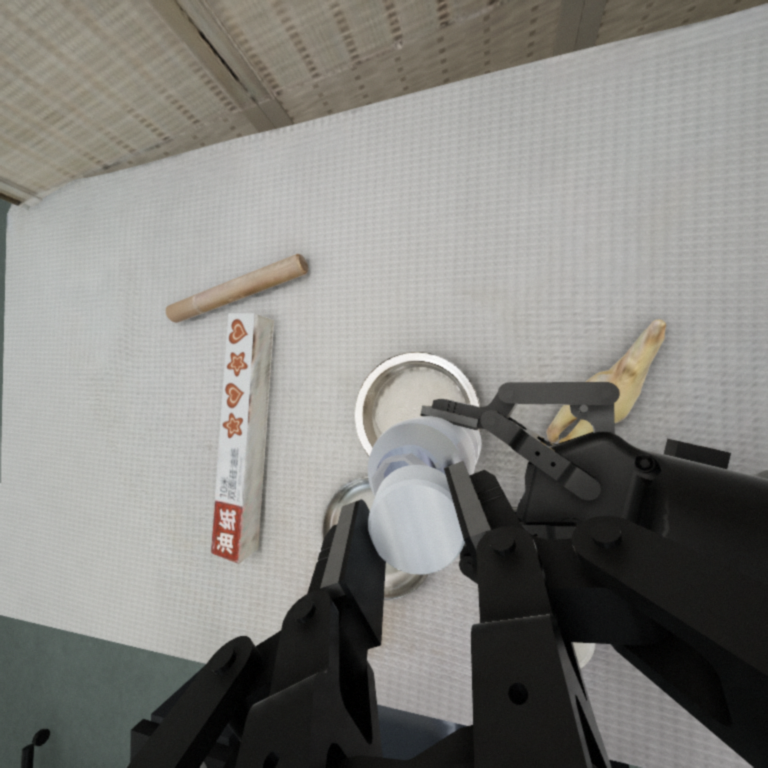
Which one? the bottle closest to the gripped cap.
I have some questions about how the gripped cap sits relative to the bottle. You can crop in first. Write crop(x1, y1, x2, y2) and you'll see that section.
crop(310, 350, 550, 590)
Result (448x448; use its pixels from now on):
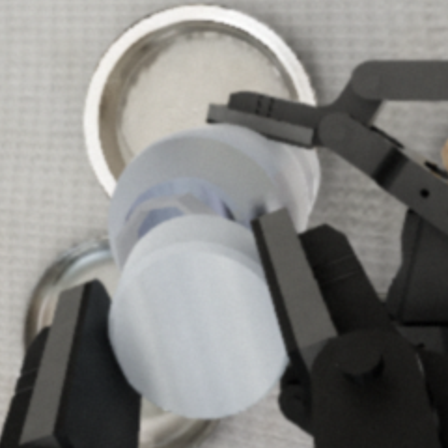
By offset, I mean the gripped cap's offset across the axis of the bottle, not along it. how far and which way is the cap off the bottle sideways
14.4 mm right
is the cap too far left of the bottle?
no
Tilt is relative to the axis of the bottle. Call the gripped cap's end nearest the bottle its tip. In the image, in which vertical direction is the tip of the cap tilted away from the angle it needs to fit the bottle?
Up
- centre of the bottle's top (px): (165, 254)
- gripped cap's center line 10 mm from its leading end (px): (199, 317)
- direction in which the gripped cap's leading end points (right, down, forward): [0.13, -0.08, 0.99]
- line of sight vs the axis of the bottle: 20°
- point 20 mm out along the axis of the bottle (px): (140, 276)
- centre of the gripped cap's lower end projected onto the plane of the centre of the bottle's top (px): (226, 260)
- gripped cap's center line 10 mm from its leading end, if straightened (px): (189, 309)
